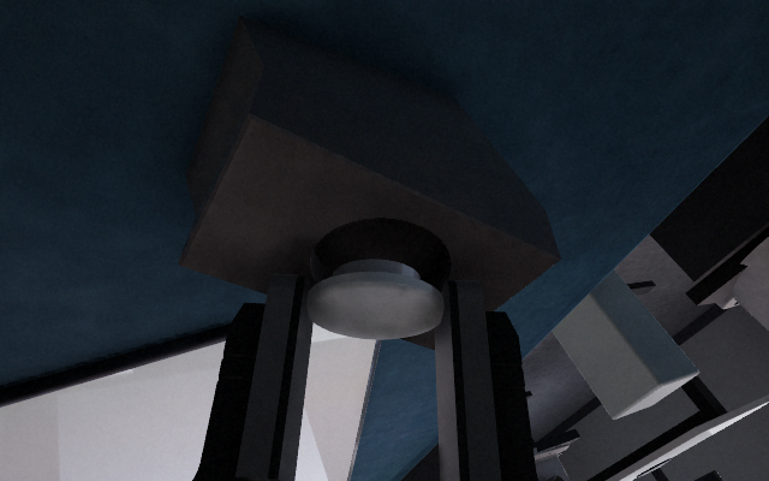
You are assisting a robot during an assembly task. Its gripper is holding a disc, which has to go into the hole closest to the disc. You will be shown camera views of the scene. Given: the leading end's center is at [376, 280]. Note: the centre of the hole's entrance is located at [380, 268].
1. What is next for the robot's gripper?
Tilt the disc's tail end 13° toward the camera, pivoting on its leading end. Shift the disc 0.9 mm right. Then guide it straight in.
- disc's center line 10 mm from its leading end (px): [374, 323]
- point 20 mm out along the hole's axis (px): [380, 348]
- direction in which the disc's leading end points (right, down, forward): [0.03, -0.86, 0.50]
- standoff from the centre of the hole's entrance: 2.9 mm
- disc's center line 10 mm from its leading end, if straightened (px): [375, 318]
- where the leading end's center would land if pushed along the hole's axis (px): [376, 269]
